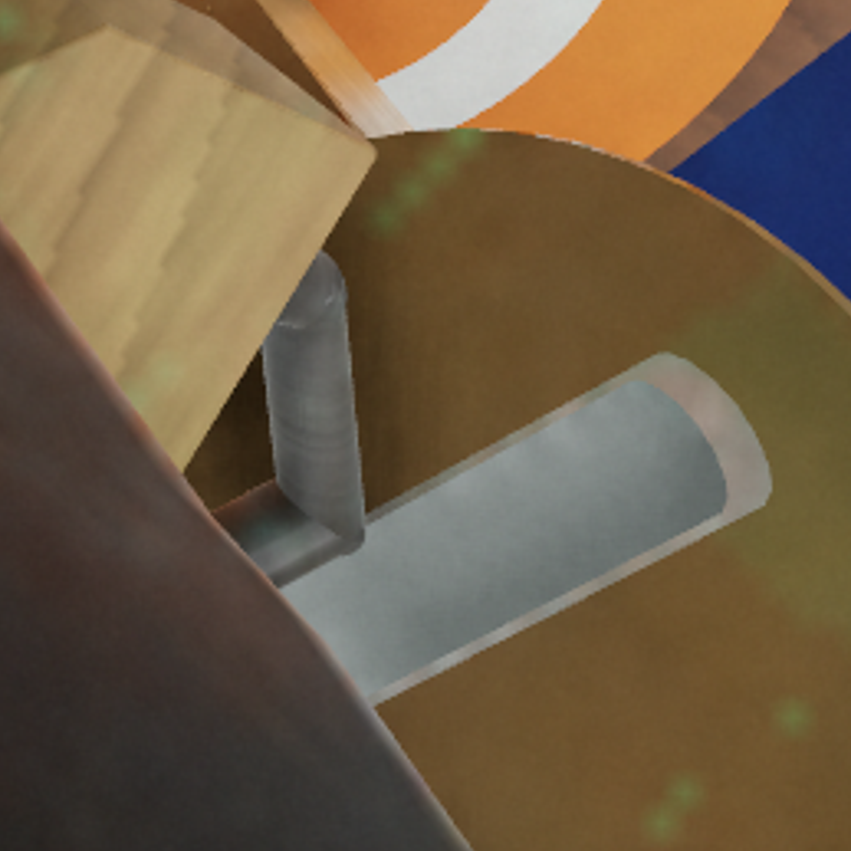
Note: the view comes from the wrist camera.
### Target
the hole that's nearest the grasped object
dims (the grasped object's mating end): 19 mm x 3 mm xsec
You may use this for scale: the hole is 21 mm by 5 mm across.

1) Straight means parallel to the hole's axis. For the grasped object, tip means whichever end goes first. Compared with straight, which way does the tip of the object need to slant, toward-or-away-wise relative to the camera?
Toward the camera
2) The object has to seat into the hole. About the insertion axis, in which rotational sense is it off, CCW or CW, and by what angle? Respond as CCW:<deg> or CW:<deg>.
CCW:19
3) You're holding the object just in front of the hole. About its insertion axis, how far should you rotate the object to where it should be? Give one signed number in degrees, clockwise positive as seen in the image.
+19°
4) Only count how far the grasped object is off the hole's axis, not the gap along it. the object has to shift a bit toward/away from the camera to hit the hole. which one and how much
toward, 2.7 mm
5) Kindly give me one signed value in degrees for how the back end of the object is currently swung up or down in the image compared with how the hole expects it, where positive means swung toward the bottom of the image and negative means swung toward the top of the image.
+13°
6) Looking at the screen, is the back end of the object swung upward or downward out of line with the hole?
downward
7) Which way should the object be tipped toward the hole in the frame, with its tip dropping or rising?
dropping
